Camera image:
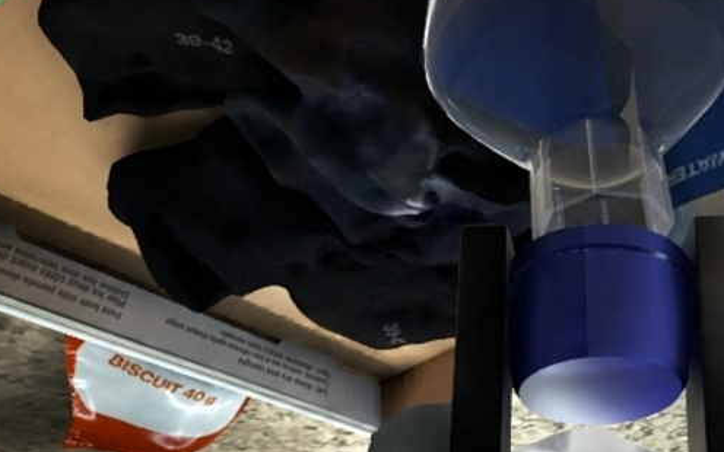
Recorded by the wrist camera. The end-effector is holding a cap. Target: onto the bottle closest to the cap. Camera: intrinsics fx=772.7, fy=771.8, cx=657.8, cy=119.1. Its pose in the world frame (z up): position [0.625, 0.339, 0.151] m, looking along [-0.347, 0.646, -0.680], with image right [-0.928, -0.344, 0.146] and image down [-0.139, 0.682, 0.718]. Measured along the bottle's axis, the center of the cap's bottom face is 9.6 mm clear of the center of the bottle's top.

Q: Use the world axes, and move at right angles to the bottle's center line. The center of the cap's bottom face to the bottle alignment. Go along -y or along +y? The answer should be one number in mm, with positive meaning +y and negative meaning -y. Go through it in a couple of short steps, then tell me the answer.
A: Move right ≈ 1.6 mm, along [-0.93, -0.36, 0.00]
Move farther from the camera ≈ 2.5 mm, along [-0.36, 0.93, 0.00]
y: 1.6 × -0.36 + 2.5 × 0.93 = 1.7 mm
Answer: +1.7
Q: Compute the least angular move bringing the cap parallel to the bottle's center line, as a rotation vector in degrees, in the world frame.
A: [3, -4, 0]
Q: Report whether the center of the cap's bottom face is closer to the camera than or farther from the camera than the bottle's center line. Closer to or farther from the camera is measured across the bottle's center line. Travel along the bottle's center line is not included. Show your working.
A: Leading end at (599, 271), bottle at (604, 233)
Gap along the axis ≈ 9.6 mm
Pushed straight on, it lands at (594, 226)
Its miss has a component of 8.1 px closer to the camera
Scale that way ≈ 3.21 px/mm
Offset = 8.1 / 3.21 = 2.5 mm
Answer: closer
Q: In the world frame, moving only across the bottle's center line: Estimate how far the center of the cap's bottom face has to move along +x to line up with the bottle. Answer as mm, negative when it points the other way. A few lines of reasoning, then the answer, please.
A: Move right ≈ 1.6 mm, along [-0.93, -0.36, 0.00]
Move farther from the camera ≈ 2.5 mm, along [-0.36, 0.93, 0.00]
x: 1.6 × -0.93 + 2.5 × -0.36 = -2.4 mm
Answer: -2.4
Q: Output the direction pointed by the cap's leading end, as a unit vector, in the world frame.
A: [-0.07, -0.05, -1.00]
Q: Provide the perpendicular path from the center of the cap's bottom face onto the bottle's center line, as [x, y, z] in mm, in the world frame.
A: [-2.4, 1.8, 0.0]
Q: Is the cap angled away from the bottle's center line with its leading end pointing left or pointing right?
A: right
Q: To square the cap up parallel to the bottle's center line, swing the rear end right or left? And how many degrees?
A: right, 5°
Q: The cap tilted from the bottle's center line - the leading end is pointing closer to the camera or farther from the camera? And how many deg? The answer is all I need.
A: closer, 1°
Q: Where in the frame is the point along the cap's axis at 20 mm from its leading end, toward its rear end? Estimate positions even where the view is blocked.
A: (601, 383)
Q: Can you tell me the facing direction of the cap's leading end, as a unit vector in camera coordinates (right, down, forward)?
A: [-0.06, -0.74, 0.67]
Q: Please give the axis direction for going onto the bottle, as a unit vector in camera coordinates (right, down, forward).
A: [-0.15, -0.72, 0.68]
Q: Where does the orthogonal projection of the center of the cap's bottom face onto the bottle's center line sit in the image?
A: (609, 278)
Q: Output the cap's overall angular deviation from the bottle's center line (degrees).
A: 5°
